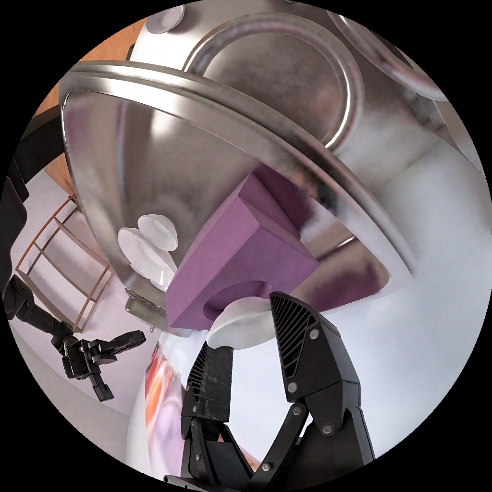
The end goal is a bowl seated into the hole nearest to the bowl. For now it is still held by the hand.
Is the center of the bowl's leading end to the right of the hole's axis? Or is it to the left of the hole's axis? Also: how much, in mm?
right, 2.5 mm
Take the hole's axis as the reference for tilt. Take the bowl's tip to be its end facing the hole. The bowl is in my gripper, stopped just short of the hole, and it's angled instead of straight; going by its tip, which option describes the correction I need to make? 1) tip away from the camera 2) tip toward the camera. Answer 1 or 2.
2
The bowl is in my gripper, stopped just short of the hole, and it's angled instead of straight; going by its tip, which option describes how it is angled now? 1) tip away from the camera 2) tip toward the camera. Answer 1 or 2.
1
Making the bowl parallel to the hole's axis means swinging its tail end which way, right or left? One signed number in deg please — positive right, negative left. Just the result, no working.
4
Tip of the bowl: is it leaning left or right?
Right.
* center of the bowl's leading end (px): (244, 309)
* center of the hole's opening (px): (238, 304)
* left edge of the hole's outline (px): (204, 316)
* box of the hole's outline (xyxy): [202, 280, 272, 321]
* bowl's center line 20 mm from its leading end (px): (251, 330)
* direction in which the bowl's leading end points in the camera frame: [-0.29, -0.61, 0.74]
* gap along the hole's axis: 6.7 mm
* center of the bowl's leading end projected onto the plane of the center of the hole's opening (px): (241, 302)
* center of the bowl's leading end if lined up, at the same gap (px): (241, 310)
